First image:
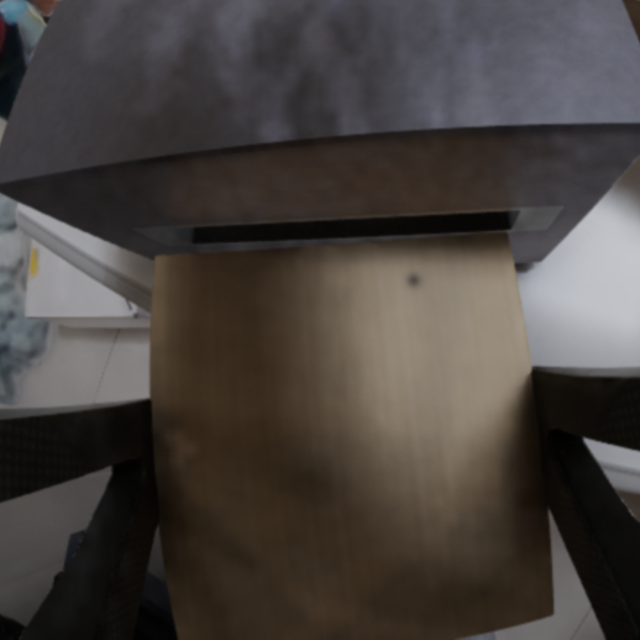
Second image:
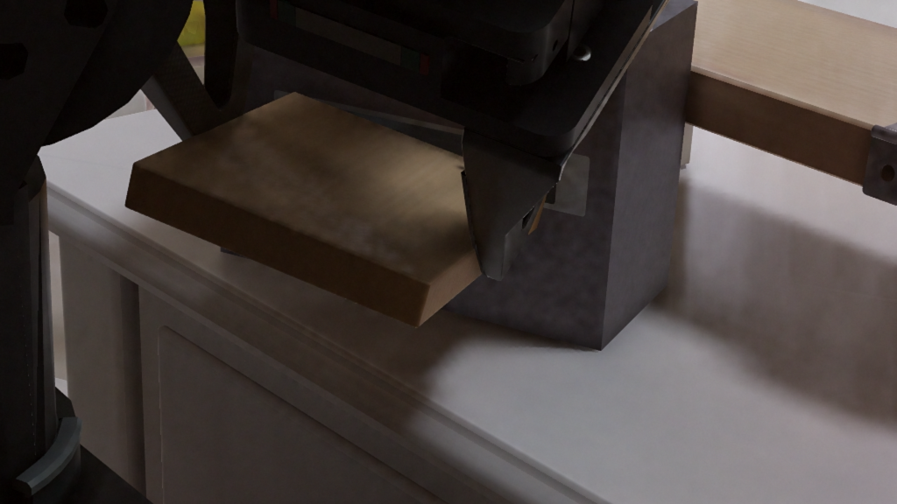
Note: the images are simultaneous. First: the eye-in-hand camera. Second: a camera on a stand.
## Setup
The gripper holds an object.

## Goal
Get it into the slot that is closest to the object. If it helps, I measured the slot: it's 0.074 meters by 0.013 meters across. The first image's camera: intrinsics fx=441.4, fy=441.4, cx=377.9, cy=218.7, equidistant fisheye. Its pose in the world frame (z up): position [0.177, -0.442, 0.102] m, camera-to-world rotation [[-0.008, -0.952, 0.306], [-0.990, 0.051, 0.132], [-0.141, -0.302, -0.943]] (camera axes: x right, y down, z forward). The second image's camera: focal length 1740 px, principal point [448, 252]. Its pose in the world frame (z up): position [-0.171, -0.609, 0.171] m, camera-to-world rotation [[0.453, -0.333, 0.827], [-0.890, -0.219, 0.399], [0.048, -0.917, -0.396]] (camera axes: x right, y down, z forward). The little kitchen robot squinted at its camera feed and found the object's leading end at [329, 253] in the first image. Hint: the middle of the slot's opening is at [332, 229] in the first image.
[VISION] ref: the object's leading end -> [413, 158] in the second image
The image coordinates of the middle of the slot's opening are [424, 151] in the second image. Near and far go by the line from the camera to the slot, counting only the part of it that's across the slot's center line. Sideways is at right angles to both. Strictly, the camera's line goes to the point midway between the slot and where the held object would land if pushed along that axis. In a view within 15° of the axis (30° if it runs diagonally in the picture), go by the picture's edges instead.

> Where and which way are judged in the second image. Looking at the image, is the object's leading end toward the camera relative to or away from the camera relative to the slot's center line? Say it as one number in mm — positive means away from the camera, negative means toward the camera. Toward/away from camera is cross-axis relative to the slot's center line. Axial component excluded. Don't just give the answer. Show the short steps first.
The second image: leading end at [413, 158], slot at [424, 151]
The first image: leading end at [329, 253], slot at [332, 229]
Let g be the gap along the axis, d the offset away from the second image's camera, and s the offset downward in the second image
s ≈ 0.2 mm
In the second image it looks 3.3 mm out along the axis: 0.54 g + 0.84 d = 3.3
In the first image it looks 4.7 mm out along the axis: 0.96 g + 0.23 d + 0.17 s = 4.7
Solving: g = 4.6 mm, d = 1.0 mm
=> 1.0
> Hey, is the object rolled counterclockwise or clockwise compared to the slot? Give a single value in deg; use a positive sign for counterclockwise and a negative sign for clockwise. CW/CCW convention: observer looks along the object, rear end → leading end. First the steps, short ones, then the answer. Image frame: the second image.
Across its leading end, its midline runs from [289, 110] to [543, 209]
Matched to the slot, that would run from [285, 134] to [548, 183]
So it's rolled about 11° clockwise
=> -11
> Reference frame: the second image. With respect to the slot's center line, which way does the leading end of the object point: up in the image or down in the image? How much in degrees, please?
0°
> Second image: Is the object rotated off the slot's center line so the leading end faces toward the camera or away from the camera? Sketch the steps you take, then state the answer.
Leading end at [413, 158]
50 mm back along its center line: [331, 208]
If it were straight, that would be at [311, 221]
The difference has a component of 22.4 px toward the camera
At about 3.49 px/mm, that's 22.4 / 3.49 = 6.4 mm
Its rear end leans asin(6.4 / 50) = 7° that way, so its leading end points away from the camera
=> away
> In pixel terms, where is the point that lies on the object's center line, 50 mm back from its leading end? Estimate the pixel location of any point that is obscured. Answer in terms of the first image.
[349, 506]
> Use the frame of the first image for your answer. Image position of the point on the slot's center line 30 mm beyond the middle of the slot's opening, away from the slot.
[330, 379]
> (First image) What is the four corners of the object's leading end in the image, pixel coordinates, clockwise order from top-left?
[153, 254], [508, 230], [493, 248], [173, 270]
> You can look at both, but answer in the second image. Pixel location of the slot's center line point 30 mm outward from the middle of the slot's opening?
[366, 186]
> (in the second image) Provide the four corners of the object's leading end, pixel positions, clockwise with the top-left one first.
[294, 90], [549, 189], [537, 228], [284, 129]
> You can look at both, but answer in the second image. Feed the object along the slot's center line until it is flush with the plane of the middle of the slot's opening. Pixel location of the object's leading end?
[422, 153]
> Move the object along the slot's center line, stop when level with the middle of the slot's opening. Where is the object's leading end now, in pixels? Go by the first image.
[330, 231]
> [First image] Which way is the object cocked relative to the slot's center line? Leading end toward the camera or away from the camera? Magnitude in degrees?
away, 6°
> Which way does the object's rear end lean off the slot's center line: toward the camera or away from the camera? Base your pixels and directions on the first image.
toward
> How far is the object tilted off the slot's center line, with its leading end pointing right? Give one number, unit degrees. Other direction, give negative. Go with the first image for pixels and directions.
-4
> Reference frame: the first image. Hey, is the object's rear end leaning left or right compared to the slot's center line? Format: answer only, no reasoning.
right
